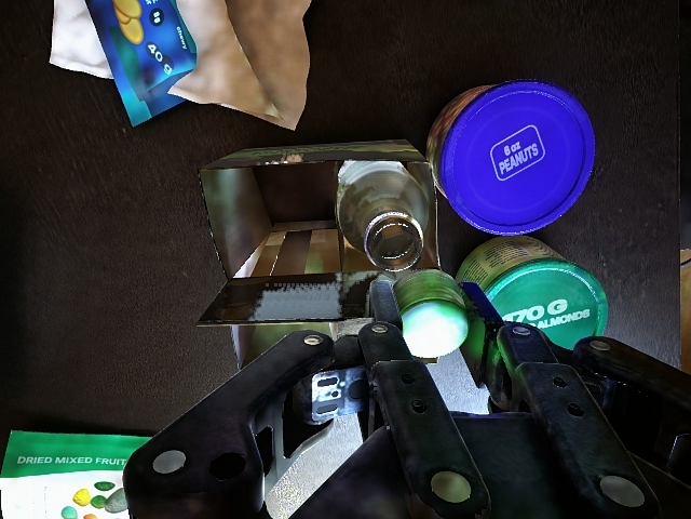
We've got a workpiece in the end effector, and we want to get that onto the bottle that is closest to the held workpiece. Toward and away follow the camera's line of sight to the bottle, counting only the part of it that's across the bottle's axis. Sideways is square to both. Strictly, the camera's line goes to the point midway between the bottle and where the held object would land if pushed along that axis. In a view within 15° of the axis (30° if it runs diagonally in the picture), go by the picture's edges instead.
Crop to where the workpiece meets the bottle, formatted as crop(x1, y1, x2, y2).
crop(340, 210, 490, 360)
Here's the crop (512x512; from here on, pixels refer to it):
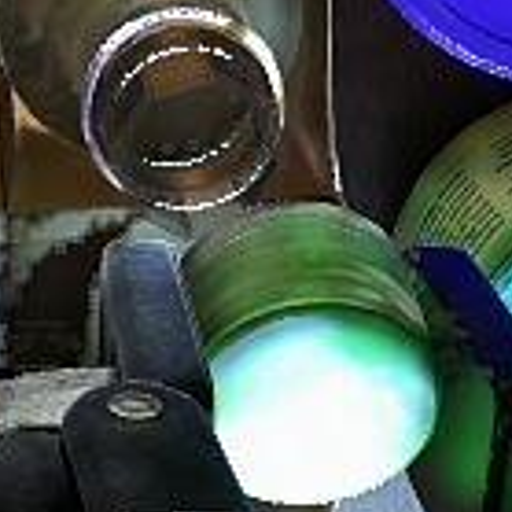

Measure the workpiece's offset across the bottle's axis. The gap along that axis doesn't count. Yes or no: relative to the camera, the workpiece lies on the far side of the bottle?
Yes

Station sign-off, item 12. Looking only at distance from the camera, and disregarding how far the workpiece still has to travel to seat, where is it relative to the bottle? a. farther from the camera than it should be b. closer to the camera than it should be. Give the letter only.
a

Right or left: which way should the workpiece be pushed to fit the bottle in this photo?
It should be pushed to the left.

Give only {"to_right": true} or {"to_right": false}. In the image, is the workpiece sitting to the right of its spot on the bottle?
{"to_right": true}

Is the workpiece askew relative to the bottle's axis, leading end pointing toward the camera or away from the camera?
toward

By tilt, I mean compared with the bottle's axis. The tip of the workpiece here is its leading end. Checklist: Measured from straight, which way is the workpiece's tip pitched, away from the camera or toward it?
The tip is pitched 10.7° toward the camera.
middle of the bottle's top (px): [200, 158]
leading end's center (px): [286, 300]
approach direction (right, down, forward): [-0.02, -0.34, 0.94]
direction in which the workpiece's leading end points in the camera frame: [0.00, -0.53, 0.85]
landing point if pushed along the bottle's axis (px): [261, 241]
